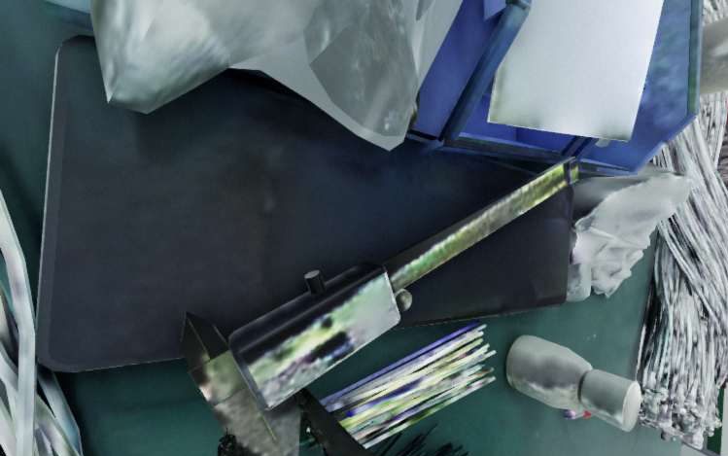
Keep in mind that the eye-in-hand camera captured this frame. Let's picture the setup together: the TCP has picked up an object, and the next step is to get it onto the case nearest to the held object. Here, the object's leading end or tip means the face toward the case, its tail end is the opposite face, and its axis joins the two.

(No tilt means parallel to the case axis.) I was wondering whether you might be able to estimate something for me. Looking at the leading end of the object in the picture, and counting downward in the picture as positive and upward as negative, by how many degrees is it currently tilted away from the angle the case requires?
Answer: -5°

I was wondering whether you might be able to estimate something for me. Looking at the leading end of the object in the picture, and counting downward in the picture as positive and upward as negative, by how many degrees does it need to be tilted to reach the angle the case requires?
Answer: +5°

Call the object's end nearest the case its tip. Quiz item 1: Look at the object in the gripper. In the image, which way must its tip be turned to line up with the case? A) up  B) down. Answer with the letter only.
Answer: B

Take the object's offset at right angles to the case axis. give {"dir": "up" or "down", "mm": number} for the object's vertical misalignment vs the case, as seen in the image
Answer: {"dir": "down", "mm": 4.3}

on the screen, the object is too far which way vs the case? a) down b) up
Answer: a

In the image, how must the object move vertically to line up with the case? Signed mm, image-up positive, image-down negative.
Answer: +4.3 mm
